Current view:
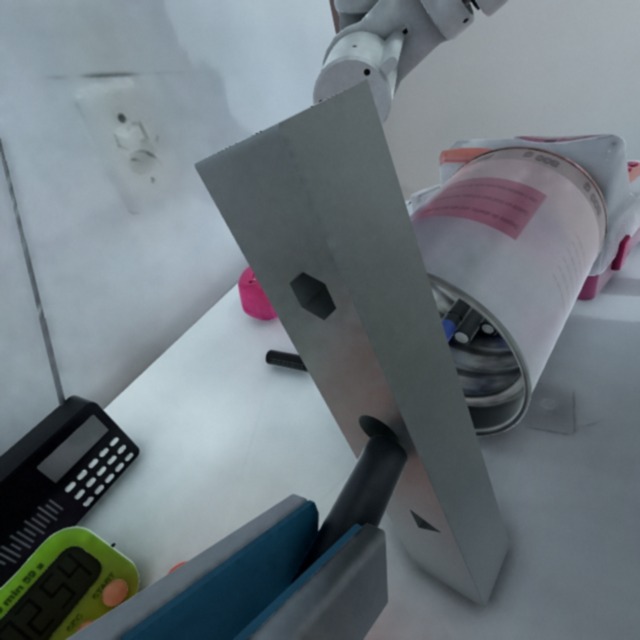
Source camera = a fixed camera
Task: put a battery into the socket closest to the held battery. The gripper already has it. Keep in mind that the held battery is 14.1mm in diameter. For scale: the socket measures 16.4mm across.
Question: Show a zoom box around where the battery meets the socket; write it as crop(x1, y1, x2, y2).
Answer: crop(300, 390, 480, 570)
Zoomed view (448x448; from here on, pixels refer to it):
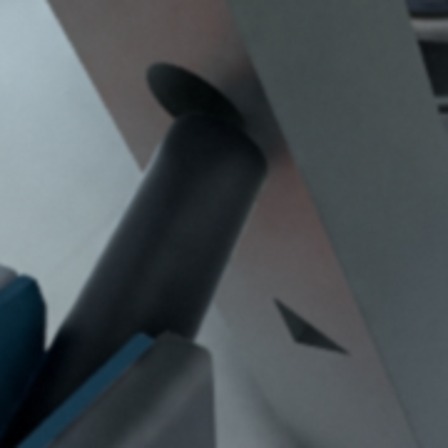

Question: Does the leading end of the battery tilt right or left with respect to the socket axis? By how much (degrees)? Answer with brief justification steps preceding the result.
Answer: Leading end at [223, 139]
20 mm back along its center line: [160, 267]
If it were straight, that would be at [142, 263]
The difference has a component of 17.1 px right
At about 8.6 px/mm, that's 17.1 / 8.6 = 2.0 mm
Its back end leans asin(2.0 / 20) = 6° that way, so its leading end points left
So: 6° left

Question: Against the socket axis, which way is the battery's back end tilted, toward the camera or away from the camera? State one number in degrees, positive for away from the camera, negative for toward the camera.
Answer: -7

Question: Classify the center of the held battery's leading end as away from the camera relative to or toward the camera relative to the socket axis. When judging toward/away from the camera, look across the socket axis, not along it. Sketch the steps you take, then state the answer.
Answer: Leading end at [223, 139], socket at [196, 106]
Gap along the axis ≈ 0.5 mm
Pushed straight in, it lands at [225, 136]
Its miss has a component of 6.4 px away from the camera
Scale that way ≈ 3.03 px/mm
Offset = 6.4 / 3.03 = 2.1 mm
So: away
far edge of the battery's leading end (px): [209, 160]
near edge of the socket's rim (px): [210, 83]
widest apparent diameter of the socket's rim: 126 px
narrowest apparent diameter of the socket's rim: 50 px
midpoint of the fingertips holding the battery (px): [88, 384]
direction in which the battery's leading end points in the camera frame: [0.51, -0.57, 0.65]
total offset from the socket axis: 5.8 mm
